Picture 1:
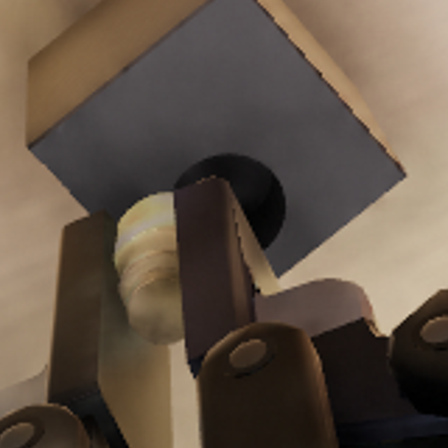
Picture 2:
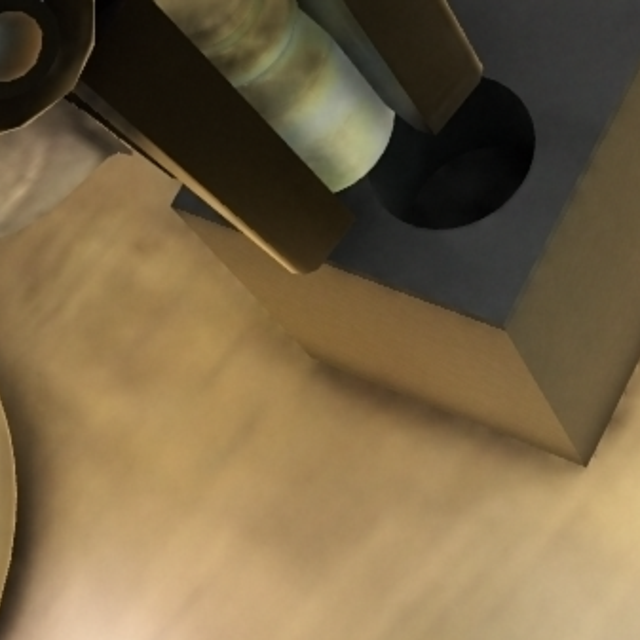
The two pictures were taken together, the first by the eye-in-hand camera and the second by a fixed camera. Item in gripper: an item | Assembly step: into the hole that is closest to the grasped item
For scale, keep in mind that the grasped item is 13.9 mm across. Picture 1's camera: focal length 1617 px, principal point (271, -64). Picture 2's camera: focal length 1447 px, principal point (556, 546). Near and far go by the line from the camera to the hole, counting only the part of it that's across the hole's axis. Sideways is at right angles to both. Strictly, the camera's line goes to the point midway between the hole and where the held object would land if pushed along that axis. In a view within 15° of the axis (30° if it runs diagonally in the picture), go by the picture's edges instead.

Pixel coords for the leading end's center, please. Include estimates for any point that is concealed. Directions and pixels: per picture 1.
(169, 239)
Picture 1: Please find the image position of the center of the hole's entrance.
(226, 209)
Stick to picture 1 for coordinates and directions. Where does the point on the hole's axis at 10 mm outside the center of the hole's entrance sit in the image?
(235, 241)
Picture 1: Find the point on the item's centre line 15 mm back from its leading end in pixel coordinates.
(165, 290)
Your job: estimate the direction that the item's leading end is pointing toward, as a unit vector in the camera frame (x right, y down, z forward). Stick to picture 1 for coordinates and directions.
[-0.03, -0.22, 0.97]
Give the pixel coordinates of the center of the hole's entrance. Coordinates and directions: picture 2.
(450, 150)
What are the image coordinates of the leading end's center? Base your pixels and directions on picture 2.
(327, 129)
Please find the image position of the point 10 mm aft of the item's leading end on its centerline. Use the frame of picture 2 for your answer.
(268, 65)
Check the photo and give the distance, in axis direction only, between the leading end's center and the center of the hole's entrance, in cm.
0.99
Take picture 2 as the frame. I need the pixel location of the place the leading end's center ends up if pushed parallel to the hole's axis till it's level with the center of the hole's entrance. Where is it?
(366, 188)
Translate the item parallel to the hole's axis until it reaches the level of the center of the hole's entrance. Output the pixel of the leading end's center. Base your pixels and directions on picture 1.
(163, 208)
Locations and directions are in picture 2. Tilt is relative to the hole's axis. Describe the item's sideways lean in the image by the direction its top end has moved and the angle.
Left, 6°
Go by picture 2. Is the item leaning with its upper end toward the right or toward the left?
Its upper end is leaning toward the left.
